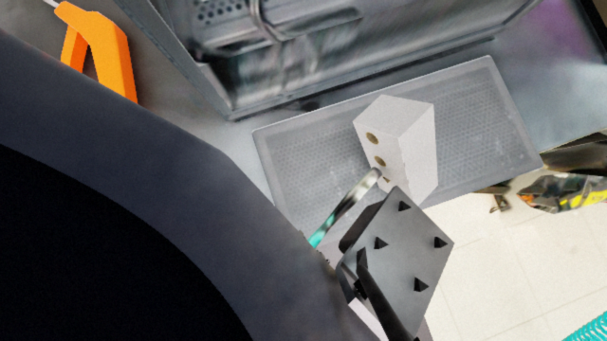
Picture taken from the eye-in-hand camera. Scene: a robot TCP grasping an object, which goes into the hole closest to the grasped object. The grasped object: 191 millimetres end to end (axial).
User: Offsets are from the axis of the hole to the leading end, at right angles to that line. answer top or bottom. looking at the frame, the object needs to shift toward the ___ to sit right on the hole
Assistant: top

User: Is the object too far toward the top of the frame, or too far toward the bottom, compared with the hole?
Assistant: Too far toward the bottom

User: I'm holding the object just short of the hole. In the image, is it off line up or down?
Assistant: down

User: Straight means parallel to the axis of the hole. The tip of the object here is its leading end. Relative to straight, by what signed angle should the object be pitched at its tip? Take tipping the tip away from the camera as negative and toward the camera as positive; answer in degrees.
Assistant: +8°
